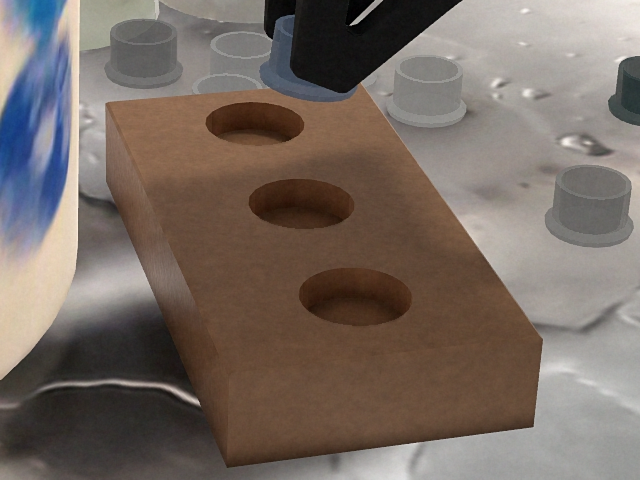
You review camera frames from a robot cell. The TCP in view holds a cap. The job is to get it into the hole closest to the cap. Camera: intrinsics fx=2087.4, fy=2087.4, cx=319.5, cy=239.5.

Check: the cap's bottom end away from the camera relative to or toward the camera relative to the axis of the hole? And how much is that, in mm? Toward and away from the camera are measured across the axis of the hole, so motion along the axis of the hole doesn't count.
1.7 mm away

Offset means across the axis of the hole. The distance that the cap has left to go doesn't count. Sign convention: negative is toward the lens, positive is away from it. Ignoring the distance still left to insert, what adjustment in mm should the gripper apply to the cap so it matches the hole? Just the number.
-1.7

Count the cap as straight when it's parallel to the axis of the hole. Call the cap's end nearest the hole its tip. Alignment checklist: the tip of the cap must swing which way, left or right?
right

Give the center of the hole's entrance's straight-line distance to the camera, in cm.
49.2 cm

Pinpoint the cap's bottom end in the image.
(307, 83)

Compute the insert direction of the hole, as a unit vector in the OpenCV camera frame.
[-0.04, 0.87, 0.49]

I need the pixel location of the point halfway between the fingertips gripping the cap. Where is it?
(303, 64)

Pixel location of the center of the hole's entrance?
(301, 203)

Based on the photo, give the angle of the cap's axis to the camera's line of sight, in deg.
69

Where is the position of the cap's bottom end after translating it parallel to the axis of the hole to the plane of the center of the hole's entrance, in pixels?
(302, 199)

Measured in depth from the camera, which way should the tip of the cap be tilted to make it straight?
Away from the camera
